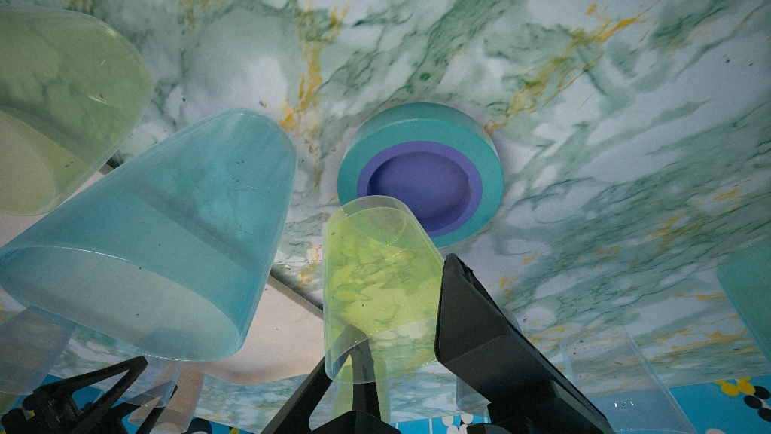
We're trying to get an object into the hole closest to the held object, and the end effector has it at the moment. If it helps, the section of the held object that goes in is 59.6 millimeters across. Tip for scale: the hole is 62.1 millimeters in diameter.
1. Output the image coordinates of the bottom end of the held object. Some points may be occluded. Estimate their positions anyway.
(367, 226)

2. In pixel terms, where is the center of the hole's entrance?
(418, 196)

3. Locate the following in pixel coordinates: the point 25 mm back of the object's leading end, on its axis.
(378, 258)

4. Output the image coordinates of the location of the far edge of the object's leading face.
(366, 252)

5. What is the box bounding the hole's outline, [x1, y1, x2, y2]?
[367, 151, 471, 232]

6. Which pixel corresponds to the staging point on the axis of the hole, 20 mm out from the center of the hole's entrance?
(418, 219)

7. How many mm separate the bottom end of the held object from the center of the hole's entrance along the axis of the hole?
9.3 mm

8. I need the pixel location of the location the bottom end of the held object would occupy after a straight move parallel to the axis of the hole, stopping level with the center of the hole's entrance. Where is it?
(369, 216)

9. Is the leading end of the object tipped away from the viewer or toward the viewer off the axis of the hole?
toward

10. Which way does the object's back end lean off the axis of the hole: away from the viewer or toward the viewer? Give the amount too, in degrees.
4.2° away

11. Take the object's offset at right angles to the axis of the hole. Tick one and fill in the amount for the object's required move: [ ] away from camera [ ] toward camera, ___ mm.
Toward camera, 19.6 mm

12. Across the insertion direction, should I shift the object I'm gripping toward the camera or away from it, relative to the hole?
I should shift it toward the camera.

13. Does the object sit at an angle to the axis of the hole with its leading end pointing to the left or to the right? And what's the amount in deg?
20.1° left

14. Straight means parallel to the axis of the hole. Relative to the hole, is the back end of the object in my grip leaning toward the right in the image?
Yes

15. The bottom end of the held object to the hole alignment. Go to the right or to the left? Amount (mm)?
29.3 mm right

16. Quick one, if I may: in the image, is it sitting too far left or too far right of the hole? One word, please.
left

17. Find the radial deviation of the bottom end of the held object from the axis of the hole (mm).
35.2
